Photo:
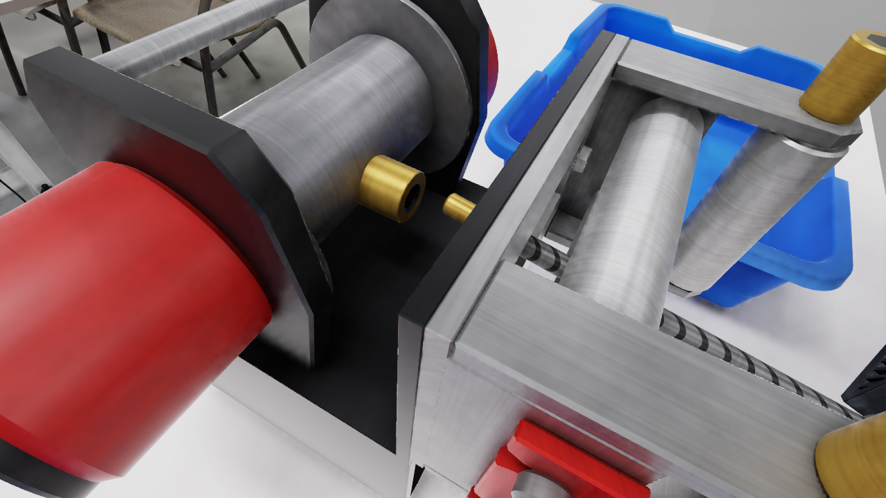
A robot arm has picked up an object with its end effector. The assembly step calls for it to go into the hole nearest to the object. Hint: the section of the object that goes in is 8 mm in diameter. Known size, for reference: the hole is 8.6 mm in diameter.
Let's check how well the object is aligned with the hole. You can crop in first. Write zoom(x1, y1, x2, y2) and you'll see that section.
zoom(370, 140, 470, 240)
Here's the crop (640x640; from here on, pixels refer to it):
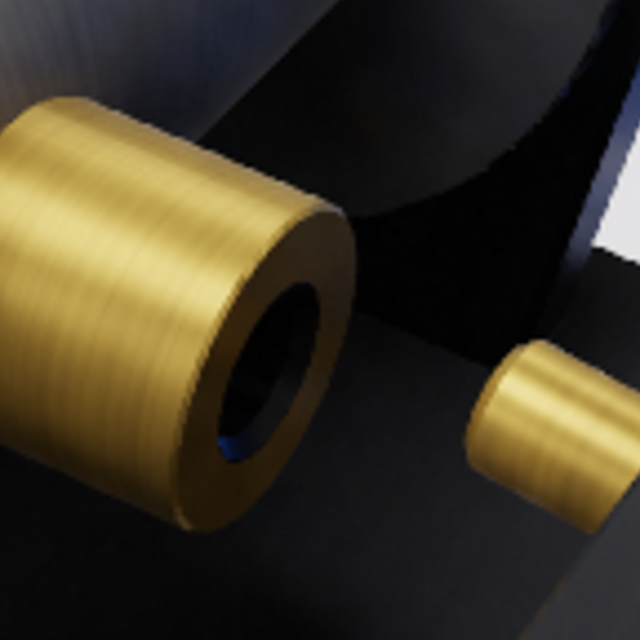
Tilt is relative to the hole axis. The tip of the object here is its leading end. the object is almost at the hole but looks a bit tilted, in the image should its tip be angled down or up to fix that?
its tip should be angled down.
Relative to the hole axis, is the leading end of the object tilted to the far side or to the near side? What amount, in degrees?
Near side, 2°
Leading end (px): (495, 398)
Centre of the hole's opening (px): (269, 372)
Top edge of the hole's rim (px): (304, 294)
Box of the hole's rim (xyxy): [224, 294, 312, 448]
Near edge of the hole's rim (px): (241, 360)
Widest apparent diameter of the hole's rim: 165 px
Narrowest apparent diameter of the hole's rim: 58 px
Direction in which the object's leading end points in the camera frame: [-0.85, -0.49, 0.20]
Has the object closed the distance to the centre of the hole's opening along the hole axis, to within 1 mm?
No
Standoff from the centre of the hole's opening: 12.6 mm
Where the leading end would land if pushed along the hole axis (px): (297, 308)
